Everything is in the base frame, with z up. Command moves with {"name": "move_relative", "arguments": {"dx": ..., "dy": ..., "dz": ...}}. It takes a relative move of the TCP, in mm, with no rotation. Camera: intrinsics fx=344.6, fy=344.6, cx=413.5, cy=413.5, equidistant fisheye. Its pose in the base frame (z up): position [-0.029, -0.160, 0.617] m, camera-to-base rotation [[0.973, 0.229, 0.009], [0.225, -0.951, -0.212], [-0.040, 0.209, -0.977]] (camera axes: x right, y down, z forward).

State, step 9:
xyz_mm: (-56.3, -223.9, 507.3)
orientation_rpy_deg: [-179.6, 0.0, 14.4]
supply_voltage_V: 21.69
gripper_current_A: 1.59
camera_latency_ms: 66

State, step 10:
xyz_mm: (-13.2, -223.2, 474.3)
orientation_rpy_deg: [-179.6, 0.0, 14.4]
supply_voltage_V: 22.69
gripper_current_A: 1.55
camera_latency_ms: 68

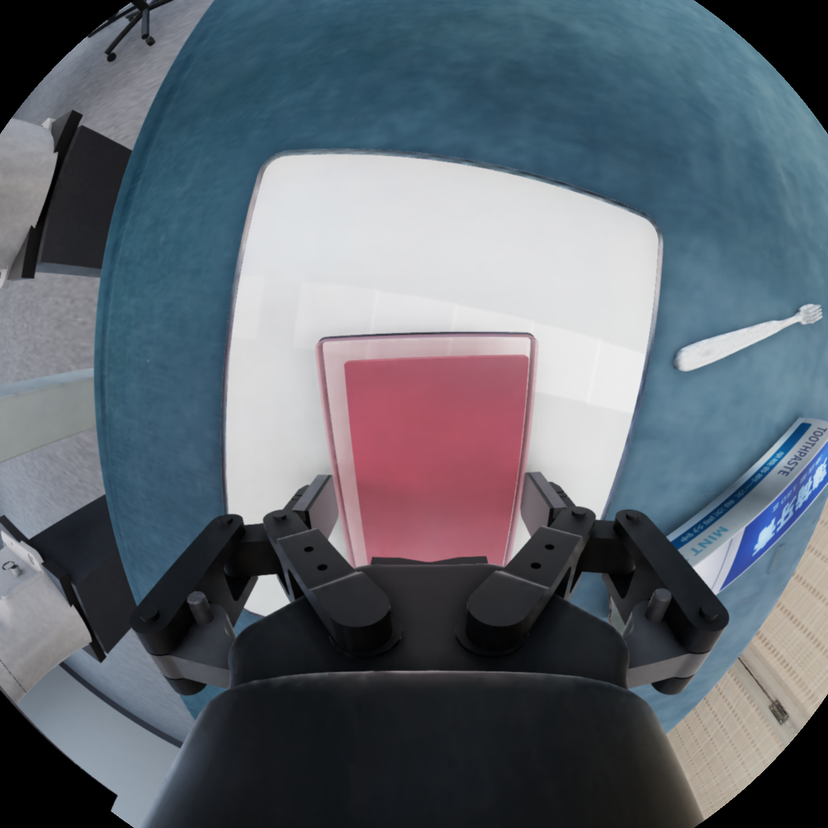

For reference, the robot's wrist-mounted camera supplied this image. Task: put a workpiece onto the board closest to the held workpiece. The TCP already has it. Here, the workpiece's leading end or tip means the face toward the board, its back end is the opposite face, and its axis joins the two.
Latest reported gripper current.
1.55 A

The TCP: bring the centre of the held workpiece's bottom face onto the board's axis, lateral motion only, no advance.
{"name": "move_relative", "arguments": {"dx": -5.3, "dy": 11.6, "dz": 0.0}}
